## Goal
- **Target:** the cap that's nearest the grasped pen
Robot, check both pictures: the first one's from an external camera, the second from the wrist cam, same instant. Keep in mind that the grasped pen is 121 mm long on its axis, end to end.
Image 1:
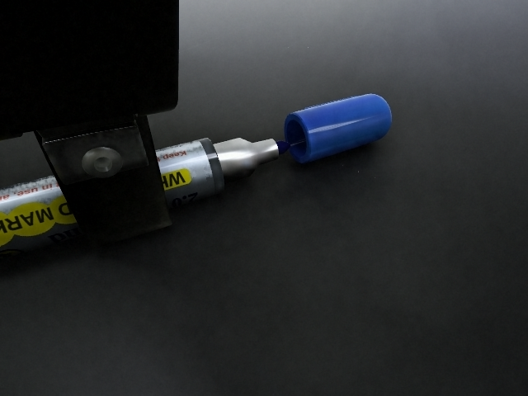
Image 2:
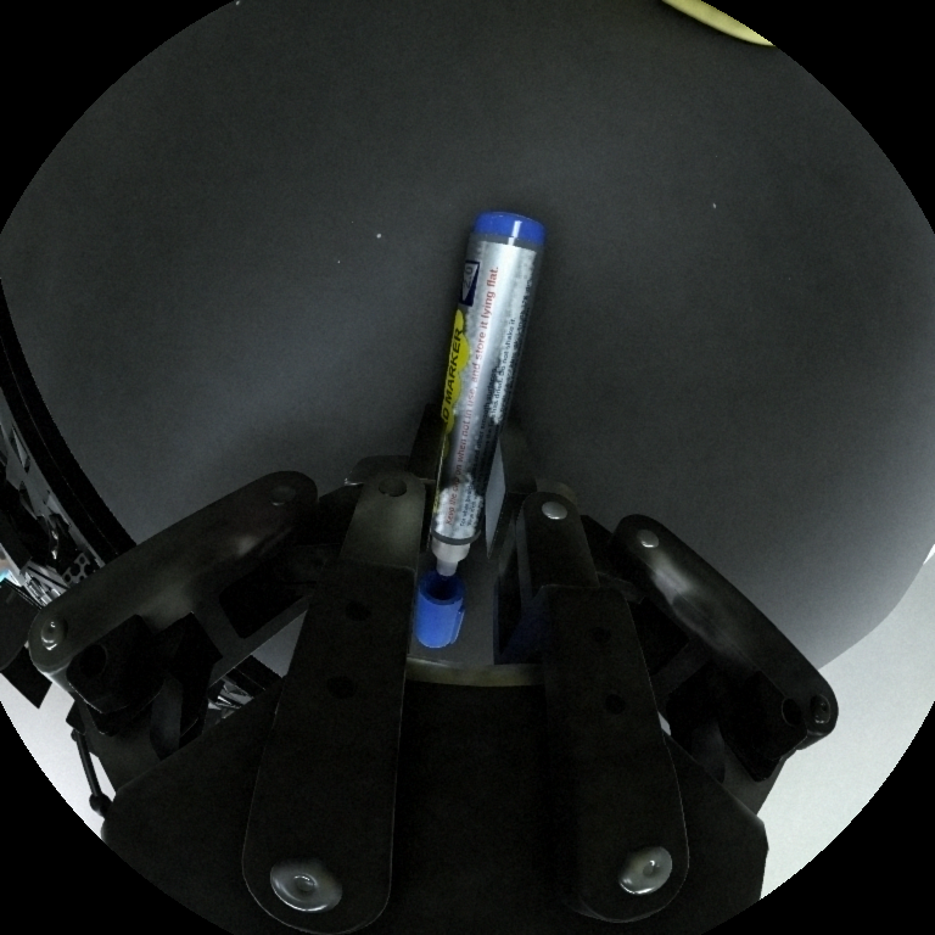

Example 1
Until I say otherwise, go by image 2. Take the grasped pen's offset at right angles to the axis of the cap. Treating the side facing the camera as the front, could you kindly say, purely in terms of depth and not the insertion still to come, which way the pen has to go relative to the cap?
Toward the front

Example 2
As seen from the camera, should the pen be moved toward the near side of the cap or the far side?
near

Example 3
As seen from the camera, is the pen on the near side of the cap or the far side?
far
